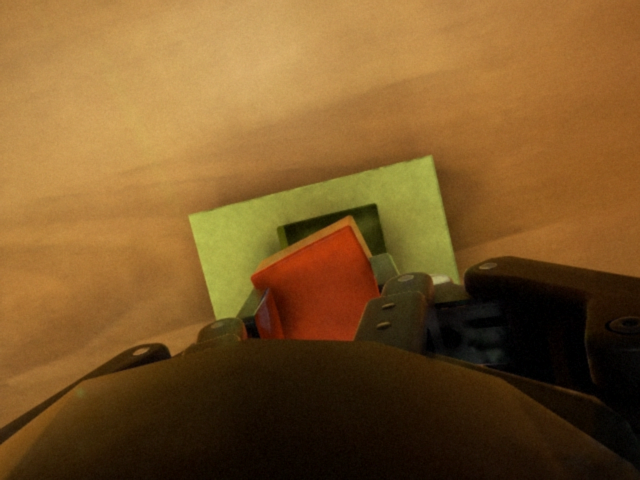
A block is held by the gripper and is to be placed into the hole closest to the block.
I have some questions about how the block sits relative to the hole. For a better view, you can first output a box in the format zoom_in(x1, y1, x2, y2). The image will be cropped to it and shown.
zoom_in(230, 130, 520, 420)
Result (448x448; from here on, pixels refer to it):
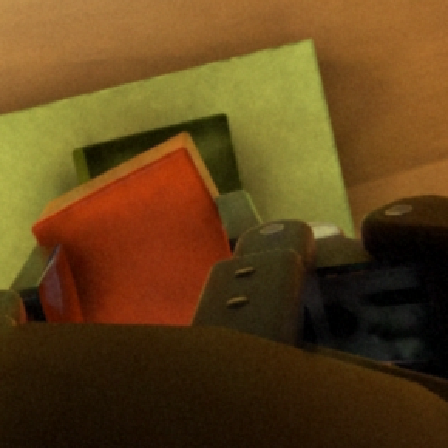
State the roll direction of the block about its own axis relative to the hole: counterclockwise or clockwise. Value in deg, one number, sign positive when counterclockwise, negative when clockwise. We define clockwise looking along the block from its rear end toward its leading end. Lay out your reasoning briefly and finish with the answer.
Across its leading end, its midline runs from [83, 268] to [222, 198]
Matched to the hole, that would run from [76, 251] to [229, 216]
So it's rolled about 14° counterclockwise
Final answer: 14
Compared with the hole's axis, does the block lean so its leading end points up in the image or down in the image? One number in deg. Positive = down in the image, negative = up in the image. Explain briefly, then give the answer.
Leading end at [152, 233]
20 mm back along its center line: [149, 254]
If it were straight, that would be at [146, 252]
The difference has a component of 2.9 px down in the image
At about 4.6 px/mm, that's 2.9 / 4.6 = 0.6 mm
Its rear end leans asin(0.6 / 20) = 2° that way, so its leading end points up in the image
Final answer: -2
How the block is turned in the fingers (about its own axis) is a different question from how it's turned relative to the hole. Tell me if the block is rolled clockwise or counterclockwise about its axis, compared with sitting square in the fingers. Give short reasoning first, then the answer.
Across its leading end, its midline runs from [83, 268] to [222, 198]
Square in the fingers, that would run from [76, 252] to [229, 214]
So it's rolled about 13° counterclockwise
Final answer: Counterclockwise
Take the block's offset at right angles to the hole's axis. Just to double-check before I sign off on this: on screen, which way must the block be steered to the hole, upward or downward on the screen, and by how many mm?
Upward, 6.1 mm
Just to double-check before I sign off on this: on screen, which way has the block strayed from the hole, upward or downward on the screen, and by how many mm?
Downward, 6.1 mm
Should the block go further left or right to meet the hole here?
right
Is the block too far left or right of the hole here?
left
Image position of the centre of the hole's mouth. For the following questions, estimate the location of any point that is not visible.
[165, 207]
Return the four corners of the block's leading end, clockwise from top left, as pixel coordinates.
[46, 202], [187, 129], [257, 265], [118, 333]
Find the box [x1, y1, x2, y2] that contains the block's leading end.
[46, 129, 257, 333]
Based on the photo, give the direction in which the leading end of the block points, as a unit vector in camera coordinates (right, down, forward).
[0.05, -0.15, 0.99]
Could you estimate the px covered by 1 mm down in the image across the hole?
4.1
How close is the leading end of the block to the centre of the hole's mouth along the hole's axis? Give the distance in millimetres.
Unclear from nearly end-on: about 0 to 17 mm. A look from the side would help.
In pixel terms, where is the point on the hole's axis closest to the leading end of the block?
[165, 208]
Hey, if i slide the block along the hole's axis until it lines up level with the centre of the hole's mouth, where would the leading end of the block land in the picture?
[152, 232]
